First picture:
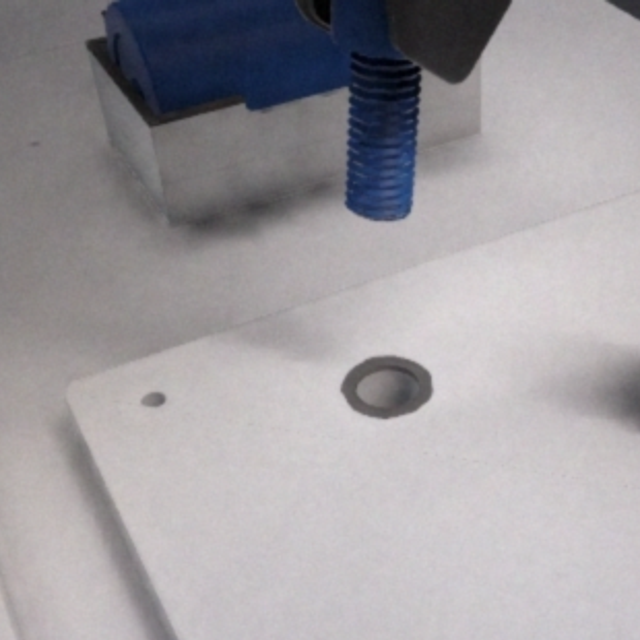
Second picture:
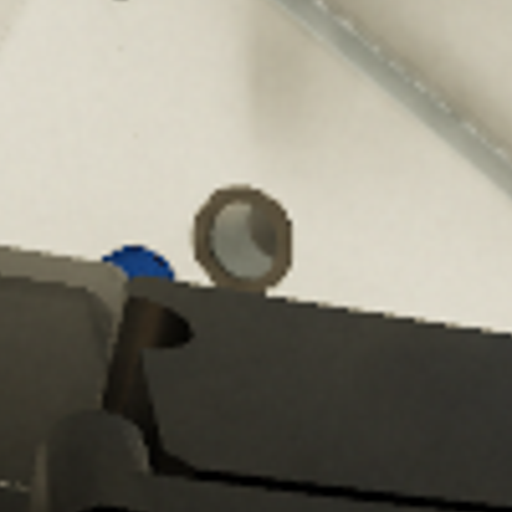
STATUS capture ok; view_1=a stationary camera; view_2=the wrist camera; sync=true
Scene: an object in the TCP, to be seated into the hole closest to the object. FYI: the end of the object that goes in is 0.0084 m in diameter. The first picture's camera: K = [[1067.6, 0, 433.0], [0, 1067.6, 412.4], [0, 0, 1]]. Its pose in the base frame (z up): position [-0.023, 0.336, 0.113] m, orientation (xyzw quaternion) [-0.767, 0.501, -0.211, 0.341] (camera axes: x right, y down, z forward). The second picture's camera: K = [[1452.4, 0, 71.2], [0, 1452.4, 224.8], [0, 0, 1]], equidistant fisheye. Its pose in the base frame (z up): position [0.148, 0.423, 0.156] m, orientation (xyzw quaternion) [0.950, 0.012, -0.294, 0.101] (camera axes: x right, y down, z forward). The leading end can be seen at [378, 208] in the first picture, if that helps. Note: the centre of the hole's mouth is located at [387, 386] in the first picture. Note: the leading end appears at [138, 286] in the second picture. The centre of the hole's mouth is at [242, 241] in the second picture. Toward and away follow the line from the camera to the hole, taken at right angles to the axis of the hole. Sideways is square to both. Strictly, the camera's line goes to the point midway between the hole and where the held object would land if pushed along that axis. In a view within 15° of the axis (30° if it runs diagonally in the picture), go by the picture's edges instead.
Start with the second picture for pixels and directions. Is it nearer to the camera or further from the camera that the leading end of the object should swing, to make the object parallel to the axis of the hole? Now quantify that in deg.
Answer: nearer, 8°
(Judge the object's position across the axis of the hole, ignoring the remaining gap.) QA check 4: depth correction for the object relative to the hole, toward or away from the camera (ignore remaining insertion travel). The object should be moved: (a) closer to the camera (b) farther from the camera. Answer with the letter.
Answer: b
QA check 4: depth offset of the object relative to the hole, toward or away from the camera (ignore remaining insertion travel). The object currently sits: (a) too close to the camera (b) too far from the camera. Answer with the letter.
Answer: a
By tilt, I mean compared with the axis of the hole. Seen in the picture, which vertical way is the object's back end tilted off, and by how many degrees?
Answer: Down, 6°
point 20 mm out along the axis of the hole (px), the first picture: [380, 265]
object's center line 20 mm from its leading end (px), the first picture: [389, 43]
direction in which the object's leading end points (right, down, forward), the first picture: [-0.09, 0.81, 0.57]
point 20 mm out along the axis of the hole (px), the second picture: [149, 280]
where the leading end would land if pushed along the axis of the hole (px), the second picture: [264, 233]
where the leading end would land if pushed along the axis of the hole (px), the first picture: [388, 371]
